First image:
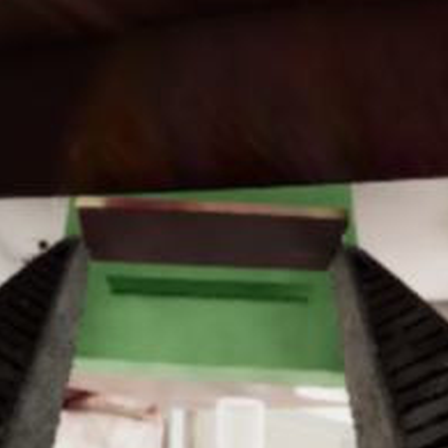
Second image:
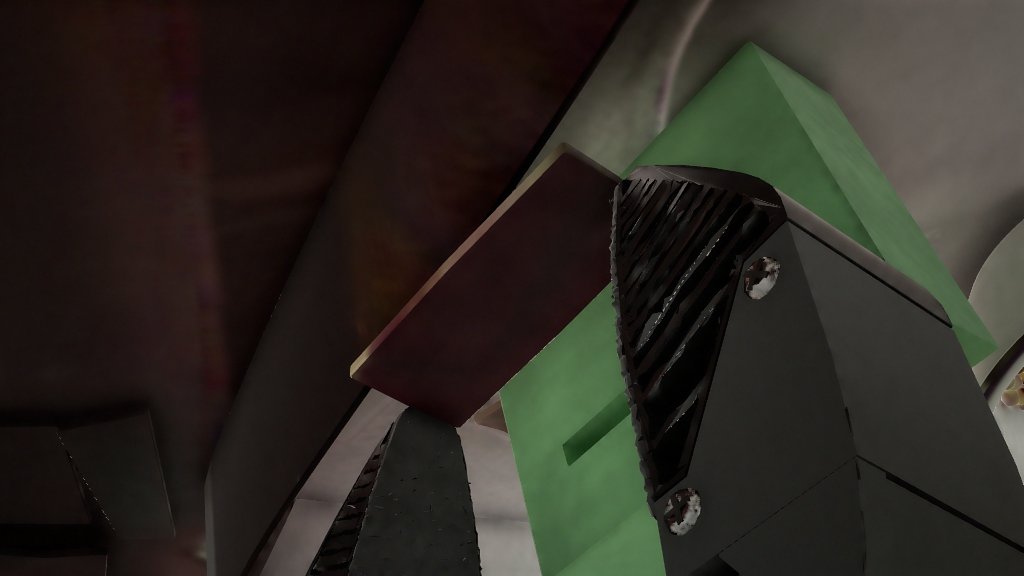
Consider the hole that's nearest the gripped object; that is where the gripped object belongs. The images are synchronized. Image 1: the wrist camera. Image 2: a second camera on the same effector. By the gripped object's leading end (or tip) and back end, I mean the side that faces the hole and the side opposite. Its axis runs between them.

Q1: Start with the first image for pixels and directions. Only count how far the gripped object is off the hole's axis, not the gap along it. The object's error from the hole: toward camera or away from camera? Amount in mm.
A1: Toward camera, 2.3 mm.

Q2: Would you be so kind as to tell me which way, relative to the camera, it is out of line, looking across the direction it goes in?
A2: Toward the camera

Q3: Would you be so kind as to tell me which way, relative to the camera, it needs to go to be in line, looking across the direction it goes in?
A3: Away from the camera

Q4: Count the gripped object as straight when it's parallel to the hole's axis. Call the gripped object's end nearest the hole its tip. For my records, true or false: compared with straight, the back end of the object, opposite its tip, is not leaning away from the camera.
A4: False

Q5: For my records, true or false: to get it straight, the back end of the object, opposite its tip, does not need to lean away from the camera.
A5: True
